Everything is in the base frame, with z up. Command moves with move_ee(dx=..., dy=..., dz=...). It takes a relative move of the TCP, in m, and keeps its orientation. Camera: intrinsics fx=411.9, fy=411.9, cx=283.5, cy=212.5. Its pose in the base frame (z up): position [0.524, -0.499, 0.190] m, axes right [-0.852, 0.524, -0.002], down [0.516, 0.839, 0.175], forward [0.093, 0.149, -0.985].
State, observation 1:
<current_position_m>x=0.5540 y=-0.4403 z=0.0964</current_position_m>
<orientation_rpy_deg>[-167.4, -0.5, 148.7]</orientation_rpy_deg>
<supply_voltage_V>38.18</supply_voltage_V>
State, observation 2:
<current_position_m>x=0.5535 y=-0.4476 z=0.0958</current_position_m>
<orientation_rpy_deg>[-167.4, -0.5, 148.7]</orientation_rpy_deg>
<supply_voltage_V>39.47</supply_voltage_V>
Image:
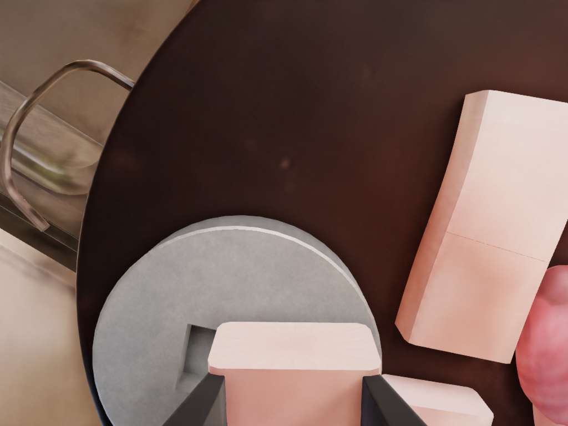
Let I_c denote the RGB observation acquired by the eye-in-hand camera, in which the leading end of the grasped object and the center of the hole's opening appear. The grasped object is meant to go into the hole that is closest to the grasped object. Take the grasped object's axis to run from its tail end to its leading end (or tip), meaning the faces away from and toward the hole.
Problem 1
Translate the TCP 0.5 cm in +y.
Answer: move_ee(dx=0.0000, dy=0.0050, dz=0.0000)
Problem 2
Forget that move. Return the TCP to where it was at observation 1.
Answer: move_ee(dx=0.0005, dy=0.0073, dz=0.0006)
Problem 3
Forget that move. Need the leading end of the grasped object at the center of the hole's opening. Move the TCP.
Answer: move_ee(dx=0.0267, dy=0.0068, dz=-0.0297)
